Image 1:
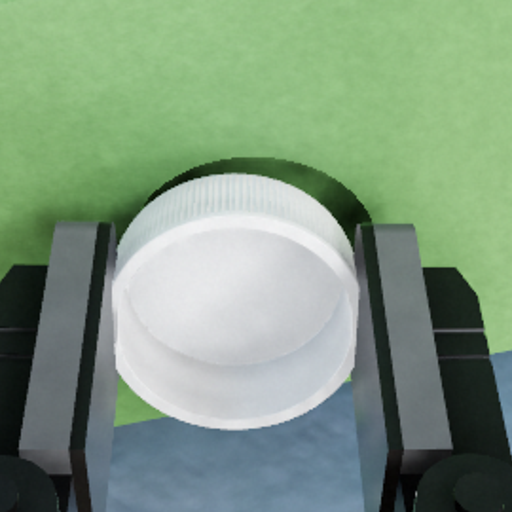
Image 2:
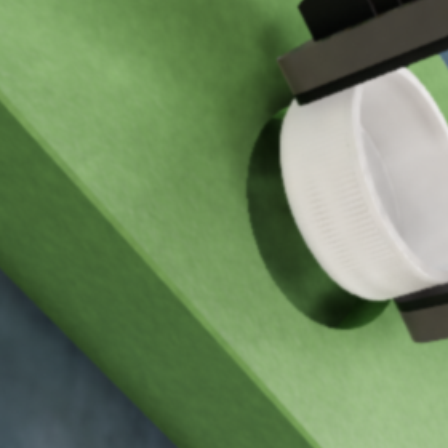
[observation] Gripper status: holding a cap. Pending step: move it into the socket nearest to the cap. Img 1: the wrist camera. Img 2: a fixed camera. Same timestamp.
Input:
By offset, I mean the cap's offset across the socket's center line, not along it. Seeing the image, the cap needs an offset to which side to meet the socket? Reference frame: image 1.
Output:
The right
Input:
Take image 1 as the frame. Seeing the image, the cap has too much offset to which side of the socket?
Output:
The left
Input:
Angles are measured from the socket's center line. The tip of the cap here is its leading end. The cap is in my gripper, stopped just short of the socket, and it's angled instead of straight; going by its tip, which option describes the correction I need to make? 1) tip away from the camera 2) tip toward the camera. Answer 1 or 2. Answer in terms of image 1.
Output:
2
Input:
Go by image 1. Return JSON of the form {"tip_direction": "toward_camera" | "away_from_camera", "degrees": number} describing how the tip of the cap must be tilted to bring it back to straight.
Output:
{"tip_direction": "toward_camera", "degrees": 11}
